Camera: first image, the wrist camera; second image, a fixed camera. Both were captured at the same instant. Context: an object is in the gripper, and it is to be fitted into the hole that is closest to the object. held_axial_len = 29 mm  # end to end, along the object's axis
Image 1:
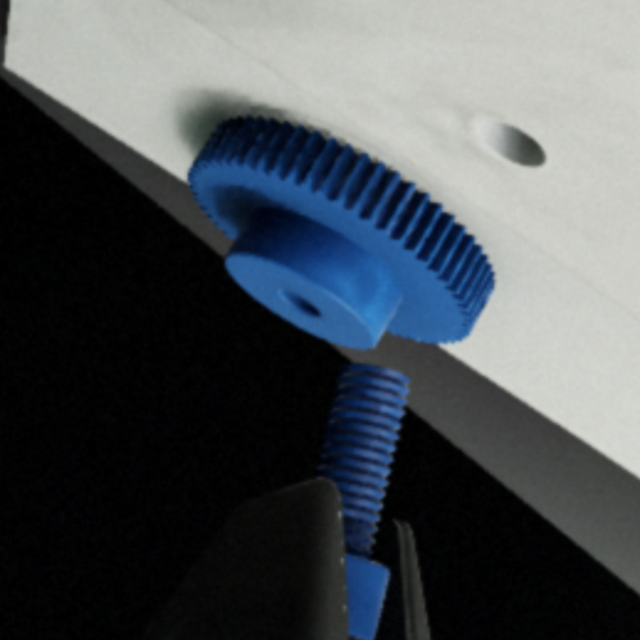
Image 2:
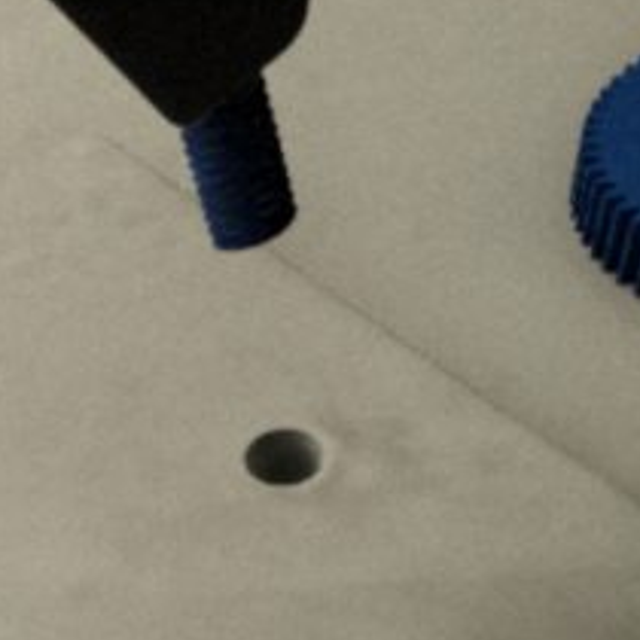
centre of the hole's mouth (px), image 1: (511, 144)
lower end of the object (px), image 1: (375, 374)
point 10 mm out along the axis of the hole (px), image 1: (475, 210)
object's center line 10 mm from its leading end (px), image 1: (354, 461)
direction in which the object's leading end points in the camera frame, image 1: [0.23, -0.95, 0.23]
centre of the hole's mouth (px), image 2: (284, 456)
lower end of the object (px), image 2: (254, 226)
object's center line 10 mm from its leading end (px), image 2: (226, 123)
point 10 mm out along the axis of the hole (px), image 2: (283, 392)
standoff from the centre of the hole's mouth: 34.6 mm
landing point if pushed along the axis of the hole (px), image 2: (263, 484)
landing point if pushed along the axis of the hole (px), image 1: (514, 126)

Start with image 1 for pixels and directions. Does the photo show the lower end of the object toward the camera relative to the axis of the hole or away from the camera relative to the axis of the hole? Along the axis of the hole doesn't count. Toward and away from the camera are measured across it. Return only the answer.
toward

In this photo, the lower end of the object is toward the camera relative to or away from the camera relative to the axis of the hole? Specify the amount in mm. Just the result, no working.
4.8 mm toward

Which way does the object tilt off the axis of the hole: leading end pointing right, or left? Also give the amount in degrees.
15° left

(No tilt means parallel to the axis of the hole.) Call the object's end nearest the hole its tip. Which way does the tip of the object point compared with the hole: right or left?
Left

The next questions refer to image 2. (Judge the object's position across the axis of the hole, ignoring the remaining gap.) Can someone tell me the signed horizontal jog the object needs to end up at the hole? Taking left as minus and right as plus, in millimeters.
+2.4 mm

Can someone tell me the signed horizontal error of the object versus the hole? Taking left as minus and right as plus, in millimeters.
-2.4 mm
